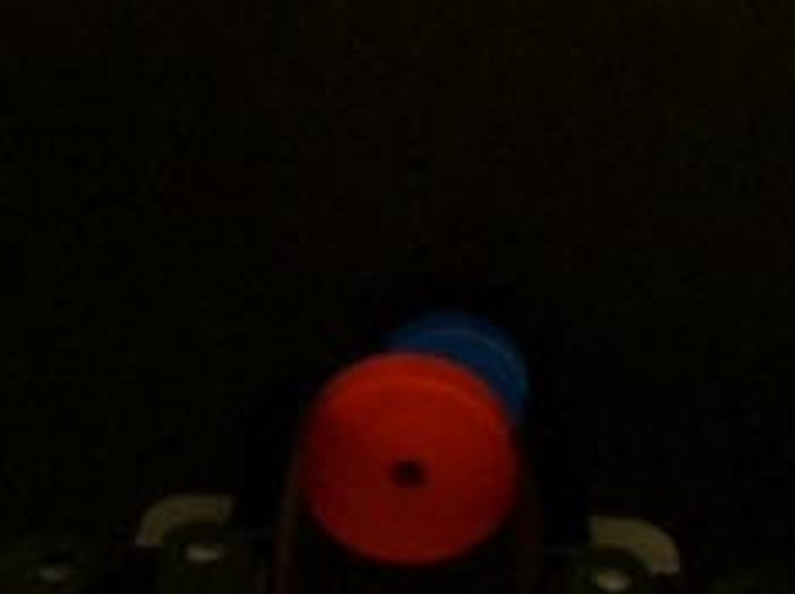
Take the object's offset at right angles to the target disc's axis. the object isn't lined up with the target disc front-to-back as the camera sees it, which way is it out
forward, toward the camera
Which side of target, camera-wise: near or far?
Near.
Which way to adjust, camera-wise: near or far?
Far.
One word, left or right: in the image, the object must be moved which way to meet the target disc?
right
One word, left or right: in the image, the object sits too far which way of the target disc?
left
